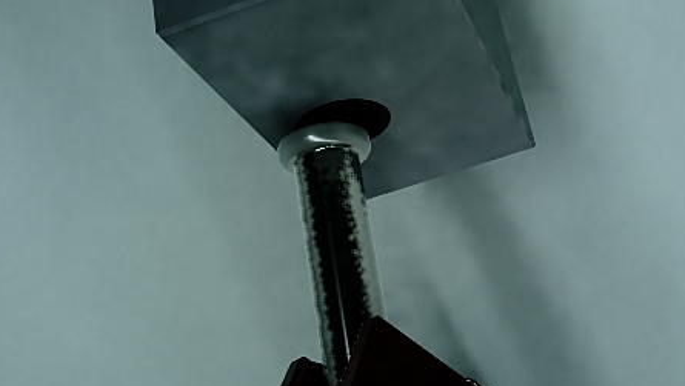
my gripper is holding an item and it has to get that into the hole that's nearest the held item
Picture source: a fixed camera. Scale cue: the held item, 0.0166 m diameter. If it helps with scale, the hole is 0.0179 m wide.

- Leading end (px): x=322, y=140
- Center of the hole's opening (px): x=342, y=124
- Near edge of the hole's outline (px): x=338, y=100
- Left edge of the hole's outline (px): x=294, y=133
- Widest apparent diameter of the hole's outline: 98 px
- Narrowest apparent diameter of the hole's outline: 47 px
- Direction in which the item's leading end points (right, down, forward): [-0.16, -0.89, 0.43]
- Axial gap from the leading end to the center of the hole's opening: 3.0 mm
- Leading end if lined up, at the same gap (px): x=345, y=139
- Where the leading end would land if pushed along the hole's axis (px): x=320, y=126
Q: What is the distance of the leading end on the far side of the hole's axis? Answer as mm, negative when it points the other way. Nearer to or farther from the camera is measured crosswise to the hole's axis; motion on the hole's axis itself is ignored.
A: -1.0
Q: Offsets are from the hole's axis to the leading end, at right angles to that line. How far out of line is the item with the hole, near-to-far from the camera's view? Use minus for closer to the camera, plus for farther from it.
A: -1.0 mm
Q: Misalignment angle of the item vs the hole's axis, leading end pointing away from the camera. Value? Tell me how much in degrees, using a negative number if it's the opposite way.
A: -3
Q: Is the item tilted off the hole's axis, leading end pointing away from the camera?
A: No
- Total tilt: 4°
